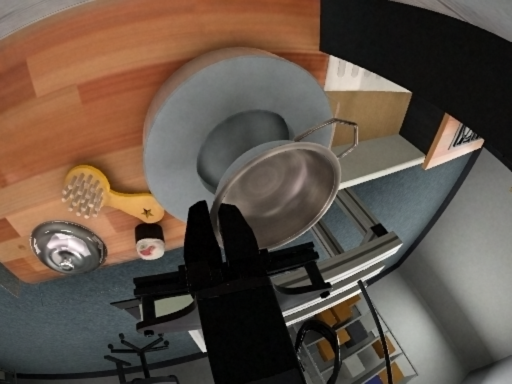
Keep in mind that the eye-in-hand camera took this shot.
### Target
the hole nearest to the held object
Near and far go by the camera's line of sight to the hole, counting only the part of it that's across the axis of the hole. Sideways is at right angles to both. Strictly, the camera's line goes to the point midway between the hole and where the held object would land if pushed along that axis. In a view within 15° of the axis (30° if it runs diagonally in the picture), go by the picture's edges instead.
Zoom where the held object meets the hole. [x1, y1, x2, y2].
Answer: [120, 60, 330, 270]
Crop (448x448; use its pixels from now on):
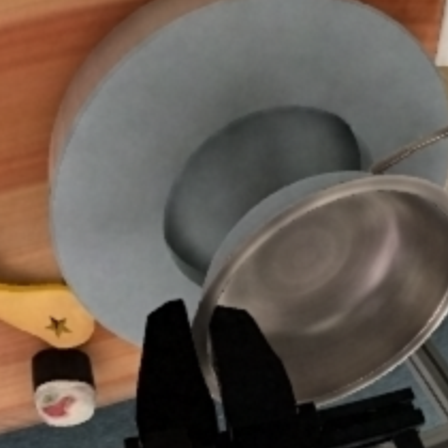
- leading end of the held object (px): (304, 255)
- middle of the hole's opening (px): (275, 211)
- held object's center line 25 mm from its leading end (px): (337, 304)
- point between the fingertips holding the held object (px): (198, 329)
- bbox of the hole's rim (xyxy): [164, 106, 374, 296]
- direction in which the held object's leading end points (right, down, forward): [-0.39, -0.64, 0.66]
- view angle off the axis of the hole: 41°
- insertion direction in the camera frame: [-0.38, -0.65, 0.66]
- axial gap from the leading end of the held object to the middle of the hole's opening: 0.014 m
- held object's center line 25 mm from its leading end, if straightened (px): (336, 305)
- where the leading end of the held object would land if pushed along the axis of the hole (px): (288, 231)
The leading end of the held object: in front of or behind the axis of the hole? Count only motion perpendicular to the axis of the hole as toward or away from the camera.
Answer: behind
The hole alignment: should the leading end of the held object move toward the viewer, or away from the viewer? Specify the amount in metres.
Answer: toward, 0.011 m
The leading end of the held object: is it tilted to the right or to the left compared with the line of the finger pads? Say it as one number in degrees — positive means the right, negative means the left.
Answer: -7
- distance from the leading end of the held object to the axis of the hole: 0.011 m
